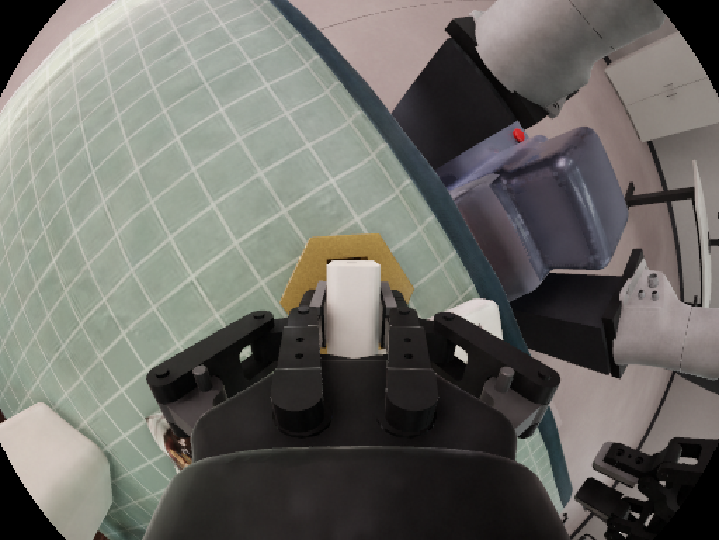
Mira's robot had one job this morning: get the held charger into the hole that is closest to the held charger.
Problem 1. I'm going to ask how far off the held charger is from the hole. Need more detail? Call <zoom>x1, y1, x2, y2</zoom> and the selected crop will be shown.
<zoom>260, 200, 430, 370</zoom>
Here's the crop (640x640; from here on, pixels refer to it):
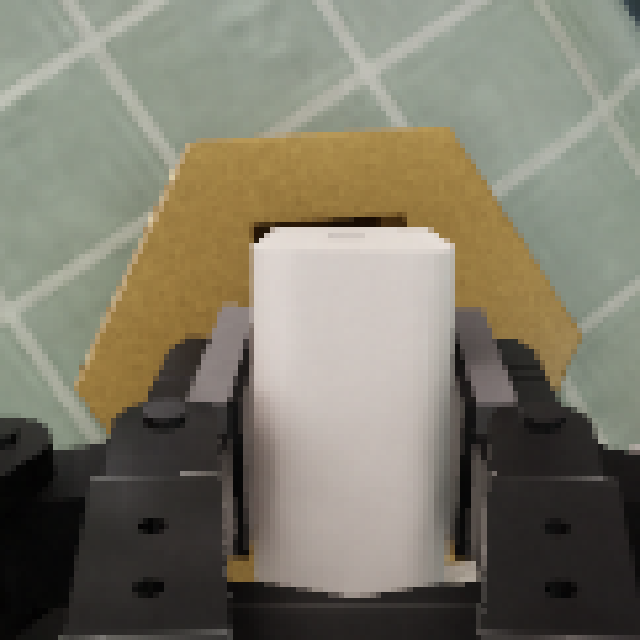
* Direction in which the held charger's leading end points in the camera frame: [-0.02, -0.09, 1.00]
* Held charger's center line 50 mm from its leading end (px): (351, 447)
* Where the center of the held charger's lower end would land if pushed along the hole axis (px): (340, 364)
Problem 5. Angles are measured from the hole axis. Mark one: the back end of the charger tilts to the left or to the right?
left
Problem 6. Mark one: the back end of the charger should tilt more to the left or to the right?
right
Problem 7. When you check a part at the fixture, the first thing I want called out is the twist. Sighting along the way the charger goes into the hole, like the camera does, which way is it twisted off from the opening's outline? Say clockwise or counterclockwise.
clockwise
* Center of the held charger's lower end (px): (352, 370)
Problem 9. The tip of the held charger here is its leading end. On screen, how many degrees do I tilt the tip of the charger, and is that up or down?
4°, down
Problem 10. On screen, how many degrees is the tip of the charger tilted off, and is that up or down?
4°, up
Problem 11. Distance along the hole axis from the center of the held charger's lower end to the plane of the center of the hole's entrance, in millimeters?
Hard to tell when looking along the axis: probably 6 to 26 mm. A look from the side would help.
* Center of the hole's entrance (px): (340, 362)
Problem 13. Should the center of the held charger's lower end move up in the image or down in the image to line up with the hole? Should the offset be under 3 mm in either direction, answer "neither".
neither
